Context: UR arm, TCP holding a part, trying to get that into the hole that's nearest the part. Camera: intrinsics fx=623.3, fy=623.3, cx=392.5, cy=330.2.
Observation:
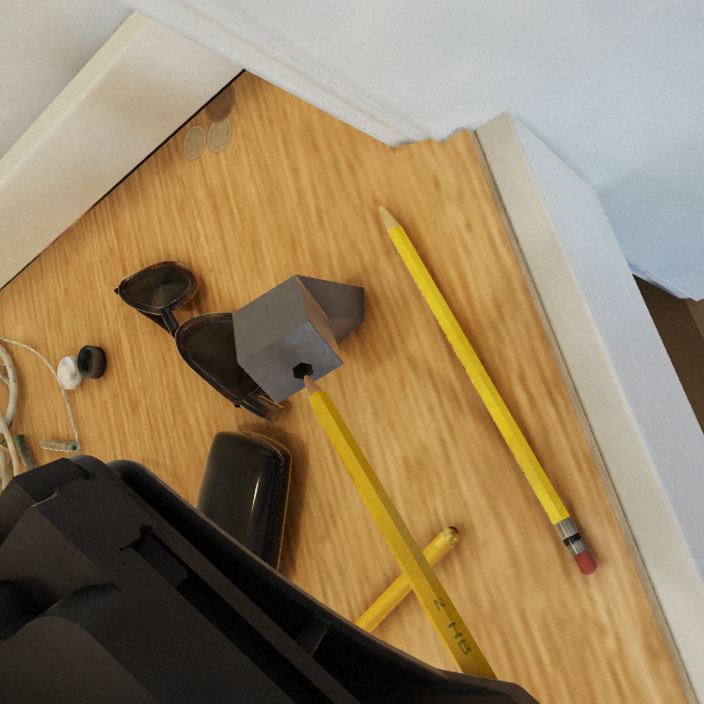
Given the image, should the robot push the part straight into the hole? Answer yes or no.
No. Tilt the part's tail end 11° to the left and 4° nearer to the camera, pivoting on its leading end. Then push it straight in.
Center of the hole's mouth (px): x=303, y=371
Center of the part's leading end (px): x=304, y=374
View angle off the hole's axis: 38°
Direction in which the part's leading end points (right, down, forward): [-0.44, -0.54, 0.71]
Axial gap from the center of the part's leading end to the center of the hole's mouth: 2.2 mm
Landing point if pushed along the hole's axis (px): x=303, y=371
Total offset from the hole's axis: 0.3 mm
